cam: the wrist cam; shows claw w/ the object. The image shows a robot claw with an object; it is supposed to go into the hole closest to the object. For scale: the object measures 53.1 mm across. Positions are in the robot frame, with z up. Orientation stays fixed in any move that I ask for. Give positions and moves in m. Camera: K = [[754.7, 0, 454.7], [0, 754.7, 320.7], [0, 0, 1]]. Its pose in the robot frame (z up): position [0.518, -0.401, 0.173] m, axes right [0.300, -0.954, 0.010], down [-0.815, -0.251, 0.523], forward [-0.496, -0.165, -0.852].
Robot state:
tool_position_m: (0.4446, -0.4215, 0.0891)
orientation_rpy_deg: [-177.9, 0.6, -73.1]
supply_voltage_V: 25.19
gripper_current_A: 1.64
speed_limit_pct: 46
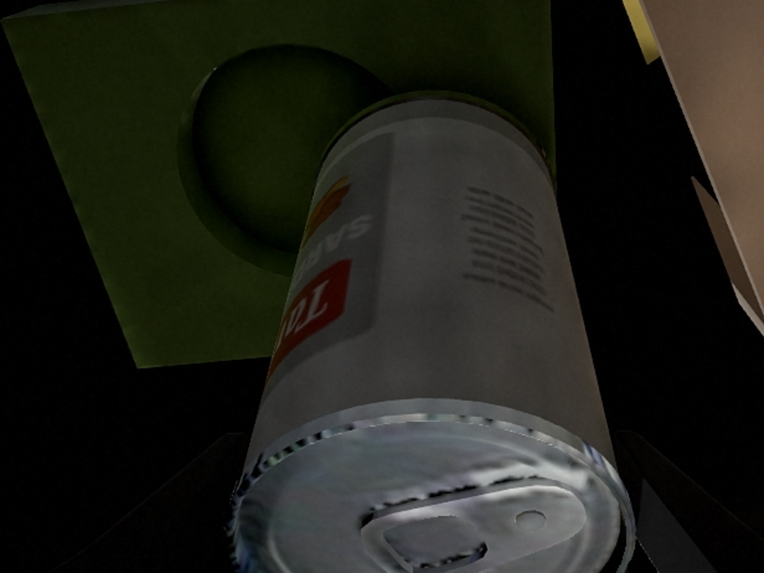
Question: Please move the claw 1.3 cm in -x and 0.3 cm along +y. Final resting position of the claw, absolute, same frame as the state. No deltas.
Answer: (0.4316, -0.4185, 0.0891)

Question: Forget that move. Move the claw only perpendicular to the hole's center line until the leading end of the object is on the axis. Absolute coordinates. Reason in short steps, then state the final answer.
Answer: Now at (0.4446, -0.4215, 0.0891)
Move by (-0.0048, 0.0305, 0.0000)
x: 0.4446 - 0.0048 = 0.4398
y: -0.4215 + 0.0305 = -0.3910
z: 0.0891 + 0.0000 = 0.0891
Answer: (0.4398, -0.3910, 0.0891)
